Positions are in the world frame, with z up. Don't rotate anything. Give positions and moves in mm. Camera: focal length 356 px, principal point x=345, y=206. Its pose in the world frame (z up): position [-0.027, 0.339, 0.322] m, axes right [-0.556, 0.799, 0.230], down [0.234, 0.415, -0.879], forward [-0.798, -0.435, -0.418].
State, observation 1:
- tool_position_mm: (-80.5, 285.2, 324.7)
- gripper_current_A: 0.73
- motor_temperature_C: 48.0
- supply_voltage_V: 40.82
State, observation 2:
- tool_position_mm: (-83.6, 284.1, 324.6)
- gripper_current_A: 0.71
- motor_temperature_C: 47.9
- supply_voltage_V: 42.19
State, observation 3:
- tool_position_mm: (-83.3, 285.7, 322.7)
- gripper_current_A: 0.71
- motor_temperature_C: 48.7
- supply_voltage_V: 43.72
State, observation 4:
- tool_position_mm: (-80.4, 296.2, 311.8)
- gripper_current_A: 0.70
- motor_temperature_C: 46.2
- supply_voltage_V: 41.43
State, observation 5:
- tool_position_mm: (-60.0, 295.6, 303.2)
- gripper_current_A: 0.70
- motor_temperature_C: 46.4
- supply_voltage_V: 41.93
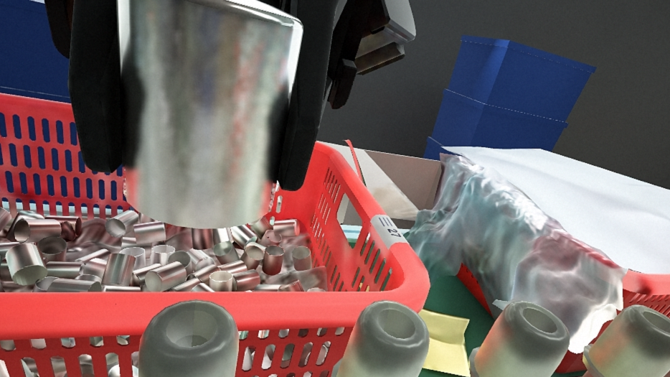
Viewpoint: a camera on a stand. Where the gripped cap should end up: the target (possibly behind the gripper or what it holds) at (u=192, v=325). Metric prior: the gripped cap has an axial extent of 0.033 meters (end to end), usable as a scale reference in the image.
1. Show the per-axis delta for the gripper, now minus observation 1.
(20.5, 10.4, -21.5)
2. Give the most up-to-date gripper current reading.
0.70 A
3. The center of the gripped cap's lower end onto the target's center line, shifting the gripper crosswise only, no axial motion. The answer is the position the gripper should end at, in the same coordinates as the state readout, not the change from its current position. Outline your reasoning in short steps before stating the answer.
Now at (-60.0, 295.6, 303.2)
Move by (1.7, 1.4, 0.0)
x: -60.0 + 1.7 = -58.3
y: 295.6 + 1.4 = 297.0
z: 303.2 + 0.0 = 303.2
=> (-58.3, 297.0, 303.2)
